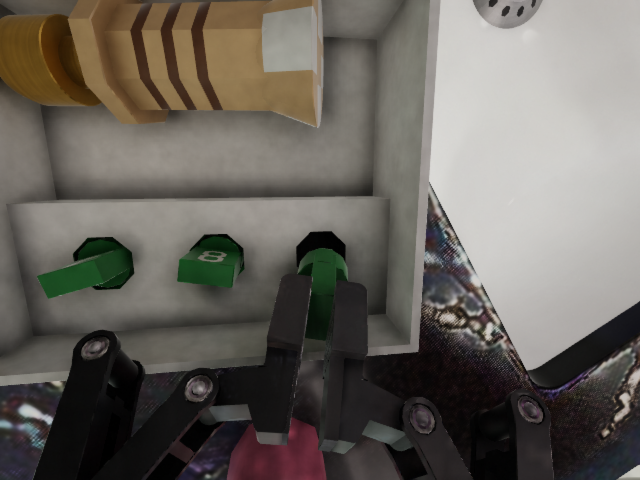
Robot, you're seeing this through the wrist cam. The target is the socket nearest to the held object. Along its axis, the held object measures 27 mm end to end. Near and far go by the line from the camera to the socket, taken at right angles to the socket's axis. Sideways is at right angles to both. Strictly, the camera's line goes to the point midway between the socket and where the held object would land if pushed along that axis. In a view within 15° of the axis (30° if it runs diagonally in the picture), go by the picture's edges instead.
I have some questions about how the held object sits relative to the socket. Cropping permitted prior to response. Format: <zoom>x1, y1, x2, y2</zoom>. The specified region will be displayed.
<zoom>250, 190, 400, 340</zoom>
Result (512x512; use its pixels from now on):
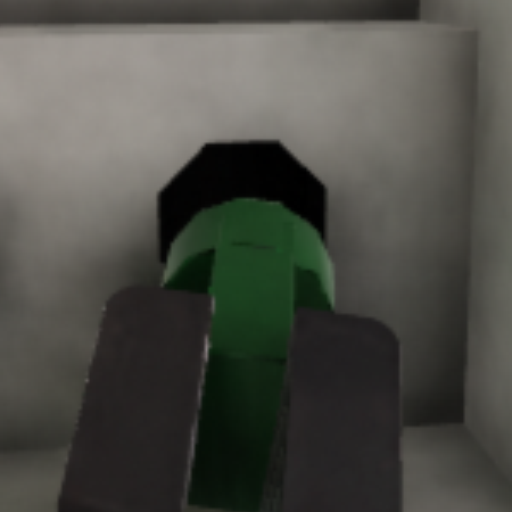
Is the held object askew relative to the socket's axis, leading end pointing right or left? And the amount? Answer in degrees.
right, 16 degrees
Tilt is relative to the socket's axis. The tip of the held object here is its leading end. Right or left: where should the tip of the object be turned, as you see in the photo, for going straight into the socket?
left
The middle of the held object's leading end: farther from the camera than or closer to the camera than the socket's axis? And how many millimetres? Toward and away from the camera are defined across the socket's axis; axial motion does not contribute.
farther, 2 mm
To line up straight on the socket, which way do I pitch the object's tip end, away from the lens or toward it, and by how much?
Away from the lens, 8°
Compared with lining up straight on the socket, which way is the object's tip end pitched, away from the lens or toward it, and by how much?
Toward the lens, 8°
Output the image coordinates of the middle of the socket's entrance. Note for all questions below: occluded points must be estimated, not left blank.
[243, 225]
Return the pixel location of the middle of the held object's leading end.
[250, 260]
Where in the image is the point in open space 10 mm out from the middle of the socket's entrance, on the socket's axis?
[257, 250]
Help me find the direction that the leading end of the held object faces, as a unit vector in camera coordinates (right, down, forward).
[0.06, -0.43, 0.90]
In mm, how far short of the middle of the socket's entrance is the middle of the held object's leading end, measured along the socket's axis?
4 mm
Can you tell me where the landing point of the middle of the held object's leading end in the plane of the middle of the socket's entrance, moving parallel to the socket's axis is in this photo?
[244, 249]
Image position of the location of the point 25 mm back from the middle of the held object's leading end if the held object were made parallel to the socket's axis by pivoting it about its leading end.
[295, 349]
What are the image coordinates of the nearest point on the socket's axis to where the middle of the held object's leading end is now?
[249, 235]
